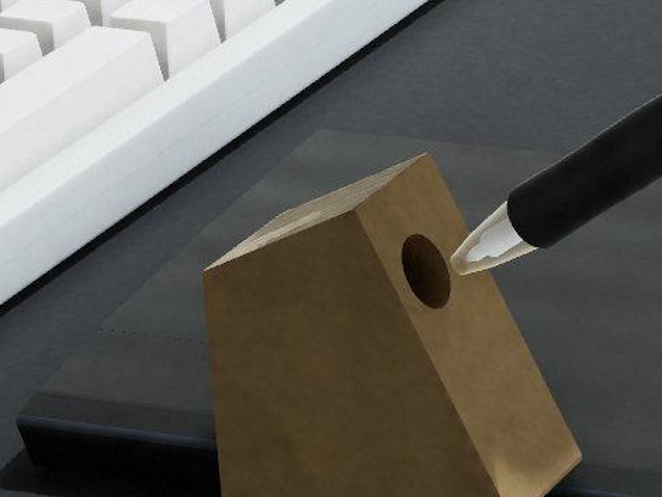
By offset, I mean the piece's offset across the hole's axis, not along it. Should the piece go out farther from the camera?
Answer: No
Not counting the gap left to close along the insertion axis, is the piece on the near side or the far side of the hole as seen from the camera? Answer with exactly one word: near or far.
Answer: far
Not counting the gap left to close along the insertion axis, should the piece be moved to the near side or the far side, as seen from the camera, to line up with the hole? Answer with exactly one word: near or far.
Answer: near
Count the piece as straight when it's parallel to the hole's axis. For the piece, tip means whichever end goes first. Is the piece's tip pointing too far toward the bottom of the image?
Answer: Yes
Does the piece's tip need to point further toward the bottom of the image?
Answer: No
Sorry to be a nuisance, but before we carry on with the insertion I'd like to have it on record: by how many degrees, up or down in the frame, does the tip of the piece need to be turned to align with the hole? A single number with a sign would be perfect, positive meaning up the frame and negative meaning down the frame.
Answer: +9°
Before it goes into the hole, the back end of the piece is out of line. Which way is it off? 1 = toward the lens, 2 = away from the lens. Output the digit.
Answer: 1
